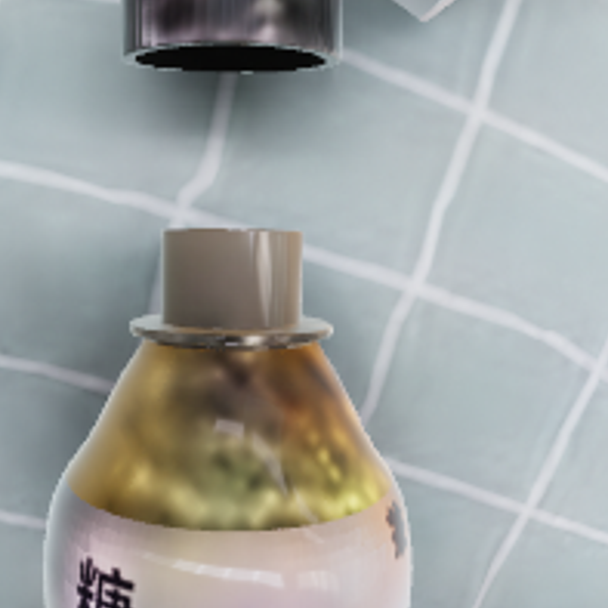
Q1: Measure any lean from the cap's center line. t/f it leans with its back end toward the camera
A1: true

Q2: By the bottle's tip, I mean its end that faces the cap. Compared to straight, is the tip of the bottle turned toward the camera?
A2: No

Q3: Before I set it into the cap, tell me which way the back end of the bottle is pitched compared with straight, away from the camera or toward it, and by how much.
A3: Toward the camera by 6°
